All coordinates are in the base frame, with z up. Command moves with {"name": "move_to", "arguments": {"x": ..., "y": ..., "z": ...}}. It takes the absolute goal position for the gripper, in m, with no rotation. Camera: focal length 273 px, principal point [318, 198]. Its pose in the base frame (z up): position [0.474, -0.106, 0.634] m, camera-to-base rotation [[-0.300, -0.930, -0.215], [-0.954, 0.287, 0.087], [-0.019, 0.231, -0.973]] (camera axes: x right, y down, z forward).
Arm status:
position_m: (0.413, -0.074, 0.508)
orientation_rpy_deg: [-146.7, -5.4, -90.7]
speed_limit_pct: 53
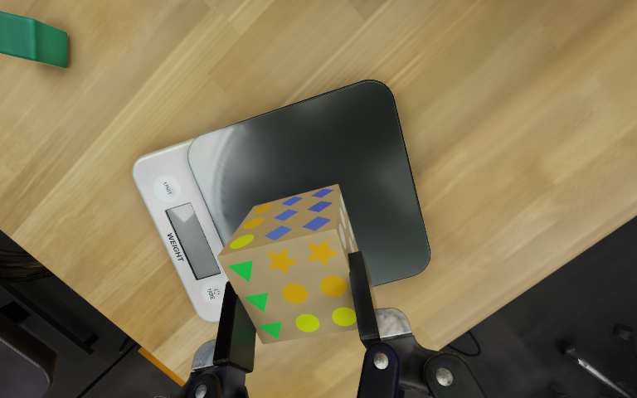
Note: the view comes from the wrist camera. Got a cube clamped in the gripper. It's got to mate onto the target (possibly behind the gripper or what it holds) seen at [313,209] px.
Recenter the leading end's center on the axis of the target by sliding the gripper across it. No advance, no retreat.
{"name": "move_to", "arguments": {"x": 0.421, "y": -0.078, "z": 0.508}}

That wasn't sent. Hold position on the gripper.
{"name": "move_to", "arguments": {"x": 0.413, "y": -0.074, "z": 0.508}}

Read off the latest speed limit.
53%
